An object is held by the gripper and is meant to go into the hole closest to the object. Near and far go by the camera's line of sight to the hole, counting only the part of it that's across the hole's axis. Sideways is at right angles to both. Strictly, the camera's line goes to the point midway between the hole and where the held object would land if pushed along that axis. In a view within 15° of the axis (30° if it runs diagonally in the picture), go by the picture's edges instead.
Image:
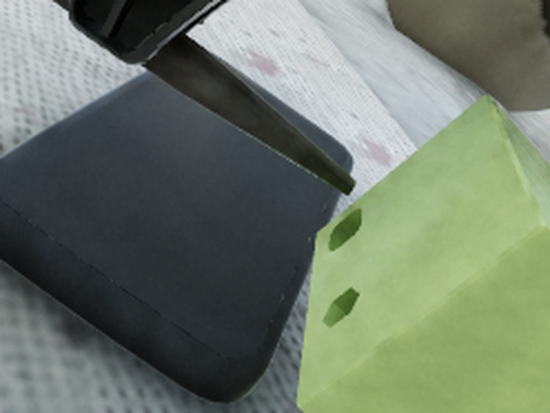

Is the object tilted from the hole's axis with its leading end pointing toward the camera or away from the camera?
toward

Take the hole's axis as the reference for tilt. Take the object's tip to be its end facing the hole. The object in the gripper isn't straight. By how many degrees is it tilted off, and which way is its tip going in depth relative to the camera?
12°, tip toward the camera

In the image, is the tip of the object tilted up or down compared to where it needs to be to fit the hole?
up

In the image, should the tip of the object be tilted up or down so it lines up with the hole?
down
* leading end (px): x=352, y=188
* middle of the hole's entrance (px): x=345, y=229
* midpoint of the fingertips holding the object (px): x=115, y=35
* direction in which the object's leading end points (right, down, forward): [0.80, 0.58, 0.14]
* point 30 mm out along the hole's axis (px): x=203, y=95
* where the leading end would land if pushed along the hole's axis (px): x=367, y=203
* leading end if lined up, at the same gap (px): x=329, y=215
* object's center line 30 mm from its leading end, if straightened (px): x=211, y=52
